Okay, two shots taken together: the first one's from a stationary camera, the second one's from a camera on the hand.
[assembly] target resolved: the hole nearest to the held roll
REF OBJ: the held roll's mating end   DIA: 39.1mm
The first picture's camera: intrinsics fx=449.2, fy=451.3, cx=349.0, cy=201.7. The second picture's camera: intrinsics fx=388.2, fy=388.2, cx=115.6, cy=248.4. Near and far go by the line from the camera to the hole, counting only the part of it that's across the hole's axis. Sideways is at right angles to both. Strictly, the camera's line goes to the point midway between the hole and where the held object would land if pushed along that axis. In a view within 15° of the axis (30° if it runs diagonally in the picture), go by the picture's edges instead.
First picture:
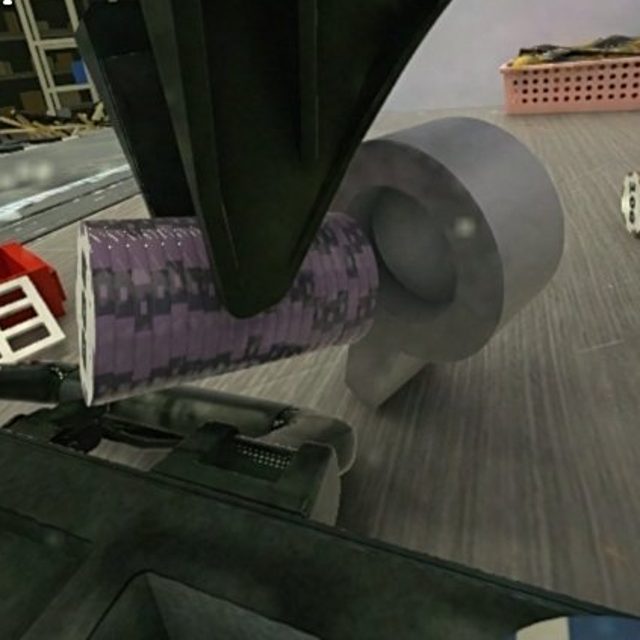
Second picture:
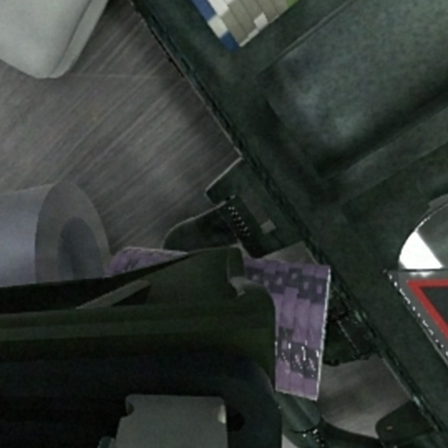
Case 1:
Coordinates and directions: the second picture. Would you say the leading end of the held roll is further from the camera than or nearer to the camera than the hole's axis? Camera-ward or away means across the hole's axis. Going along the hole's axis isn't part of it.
Further
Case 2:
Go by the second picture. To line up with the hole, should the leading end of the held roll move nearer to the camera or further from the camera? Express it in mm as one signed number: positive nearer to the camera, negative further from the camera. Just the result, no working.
9.2
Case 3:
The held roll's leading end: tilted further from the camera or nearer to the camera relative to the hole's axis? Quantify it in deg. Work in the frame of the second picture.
Further, 12°
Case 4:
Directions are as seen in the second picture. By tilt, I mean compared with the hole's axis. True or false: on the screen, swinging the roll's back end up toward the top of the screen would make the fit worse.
False
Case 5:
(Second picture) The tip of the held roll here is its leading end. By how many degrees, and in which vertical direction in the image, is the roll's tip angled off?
13° up
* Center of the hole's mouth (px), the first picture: [393, 255]
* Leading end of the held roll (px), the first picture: [338, 277]
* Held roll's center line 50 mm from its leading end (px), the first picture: [164, 300]
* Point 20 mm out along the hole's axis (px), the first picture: [345, 283]
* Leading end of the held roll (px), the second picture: [125, 298]
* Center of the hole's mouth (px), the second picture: [84, 274]
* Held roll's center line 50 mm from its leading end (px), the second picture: [264, 321]
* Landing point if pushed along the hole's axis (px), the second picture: [96, 301]
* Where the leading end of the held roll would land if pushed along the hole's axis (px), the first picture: [365, 262]
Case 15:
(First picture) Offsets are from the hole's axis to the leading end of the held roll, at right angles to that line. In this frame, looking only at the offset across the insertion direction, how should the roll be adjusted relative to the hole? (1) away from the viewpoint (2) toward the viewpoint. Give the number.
2
